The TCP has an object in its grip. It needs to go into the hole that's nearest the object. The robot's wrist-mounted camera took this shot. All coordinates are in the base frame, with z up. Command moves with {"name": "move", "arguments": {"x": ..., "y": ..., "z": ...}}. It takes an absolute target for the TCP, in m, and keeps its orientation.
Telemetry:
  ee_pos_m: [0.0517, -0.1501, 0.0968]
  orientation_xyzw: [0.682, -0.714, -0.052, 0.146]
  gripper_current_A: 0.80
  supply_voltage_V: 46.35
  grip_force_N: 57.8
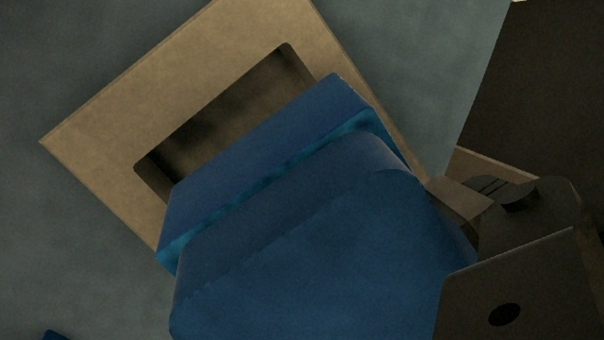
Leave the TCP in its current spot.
{"name": "move", "arguments": {"x": 0.0517, "y": -0.1501, "z": 0.0968}}
